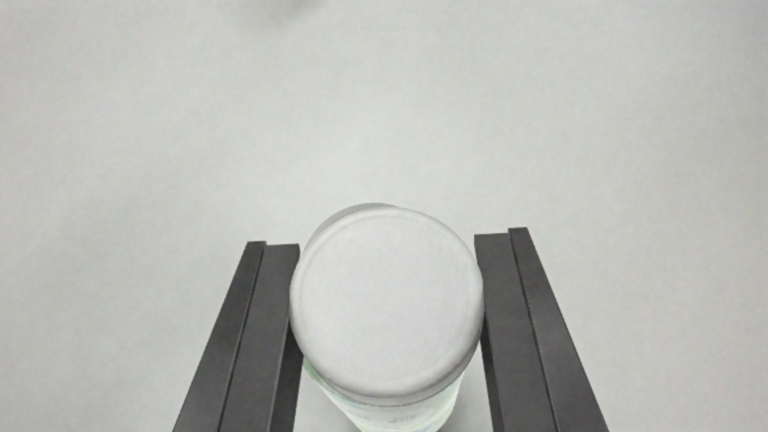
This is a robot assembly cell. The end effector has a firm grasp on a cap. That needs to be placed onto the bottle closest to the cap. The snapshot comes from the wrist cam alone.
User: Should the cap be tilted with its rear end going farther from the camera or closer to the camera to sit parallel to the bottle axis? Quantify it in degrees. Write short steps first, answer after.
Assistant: If it were straight, the cap would be seen about 15° from end-on
It's seen about 15° from end-on
Its rear end leans 15 - 15 = 0°
Final answer: 0 deg
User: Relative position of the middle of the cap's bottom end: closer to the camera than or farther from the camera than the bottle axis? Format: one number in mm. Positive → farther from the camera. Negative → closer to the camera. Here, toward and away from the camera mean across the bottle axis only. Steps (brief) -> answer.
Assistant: Leading end at (389, 311), bottle at (371, 269)
Gap along the axis ≈ 7.3 mm
Pushed straight on, it lands at (391, 319)
Its miss has a component of 53.4 px closer to the camera
Scale that way ≈ 4.13 px/mm
Offset = 53.4 / 4.13 = 12.9 mm
Final answer: -12.9
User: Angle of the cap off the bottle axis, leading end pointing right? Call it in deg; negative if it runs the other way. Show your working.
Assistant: Leading end at (389, 311)
10 mm back along its center line: (386, 299)
If it were straight, that would be at (386, 298)
The difference has a component of 0.6 px left
At about 4.9 px/mm, that's 0.6 / 4.9 = 0.1 mm
Its rear end leans asin(0.1 / 10) = 1° that way, so its leading end points right
Final answer: +1
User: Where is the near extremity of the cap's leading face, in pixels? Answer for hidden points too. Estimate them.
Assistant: (410, 405)
